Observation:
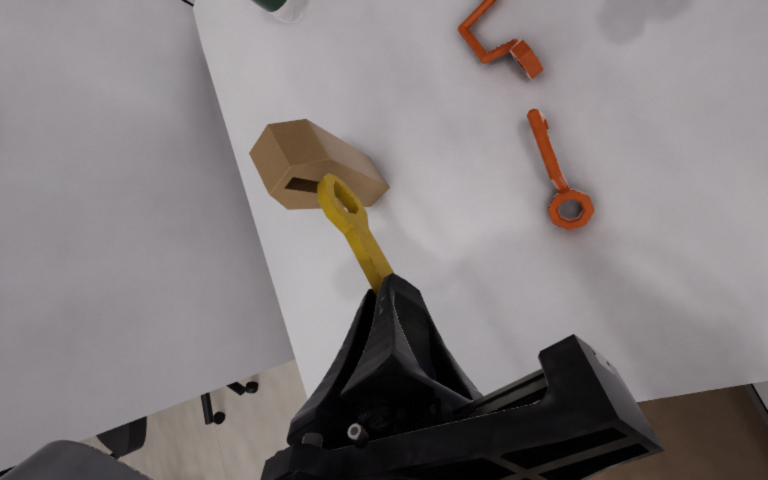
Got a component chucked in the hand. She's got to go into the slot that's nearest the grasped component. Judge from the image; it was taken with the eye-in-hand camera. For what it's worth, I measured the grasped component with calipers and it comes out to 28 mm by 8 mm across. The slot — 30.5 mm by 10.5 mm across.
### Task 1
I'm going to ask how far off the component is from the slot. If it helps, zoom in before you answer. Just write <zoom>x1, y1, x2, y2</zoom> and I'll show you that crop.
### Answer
<zoom>240, 110, 440, 310</zoom>
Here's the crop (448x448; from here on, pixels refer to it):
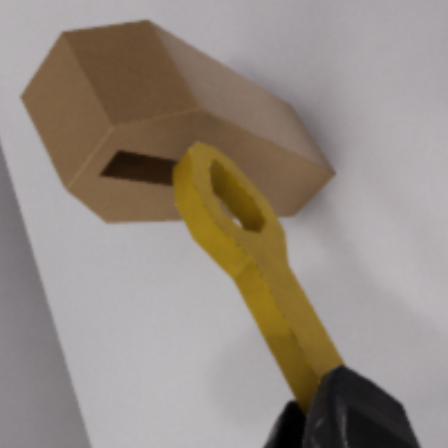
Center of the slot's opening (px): (151, 170)
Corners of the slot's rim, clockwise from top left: (118, 150), (199, 164), (179, 187), (98, 175)
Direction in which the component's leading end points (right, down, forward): [-0.46, -0.80, 0.39]
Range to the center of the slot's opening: 22.2 cm
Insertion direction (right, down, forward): [-0.49, -0.81, 0.33]
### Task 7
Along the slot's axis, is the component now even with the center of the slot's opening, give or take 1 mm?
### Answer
No
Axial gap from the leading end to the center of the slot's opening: 9.8 mm
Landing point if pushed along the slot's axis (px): (181, 127)
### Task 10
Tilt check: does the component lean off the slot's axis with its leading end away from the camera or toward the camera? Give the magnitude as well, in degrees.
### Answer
Away, 3.4°
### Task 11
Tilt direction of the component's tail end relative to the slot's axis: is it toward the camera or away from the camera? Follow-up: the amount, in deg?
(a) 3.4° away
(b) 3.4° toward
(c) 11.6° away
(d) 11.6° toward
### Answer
b
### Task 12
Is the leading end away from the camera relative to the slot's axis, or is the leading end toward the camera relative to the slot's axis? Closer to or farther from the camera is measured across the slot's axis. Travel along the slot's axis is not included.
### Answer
Toward
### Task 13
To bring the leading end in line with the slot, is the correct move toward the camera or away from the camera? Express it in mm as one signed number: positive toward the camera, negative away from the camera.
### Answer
-11.3
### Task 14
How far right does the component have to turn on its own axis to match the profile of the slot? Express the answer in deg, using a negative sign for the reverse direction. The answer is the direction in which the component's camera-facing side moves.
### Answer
-1.4
